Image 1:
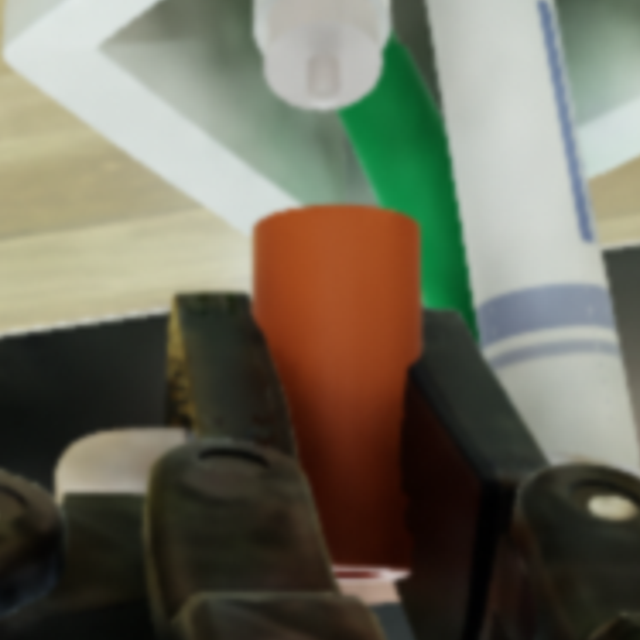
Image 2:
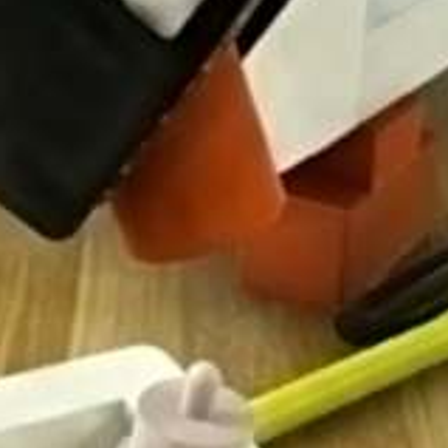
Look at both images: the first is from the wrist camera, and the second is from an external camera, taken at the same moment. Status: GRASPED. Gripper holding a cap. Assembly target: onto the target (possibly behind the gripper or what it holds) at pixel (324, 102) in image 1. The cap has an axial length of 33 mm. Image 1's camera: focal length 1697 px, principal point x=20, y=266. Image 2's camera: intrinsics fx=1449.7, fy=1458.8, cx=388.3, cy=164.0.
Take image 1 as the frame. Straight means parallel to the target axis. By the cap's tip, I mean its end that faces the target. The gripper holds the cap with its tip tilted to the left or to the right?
The tip is tilted to the right.
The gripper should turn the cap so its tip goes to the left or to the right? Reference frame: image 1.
So the tip goes to the left.
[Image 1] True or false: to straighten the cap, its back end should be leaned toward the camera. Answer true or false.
true
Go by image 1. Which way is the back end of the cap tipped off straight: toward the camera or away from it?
The back end is tipped away from the camera.
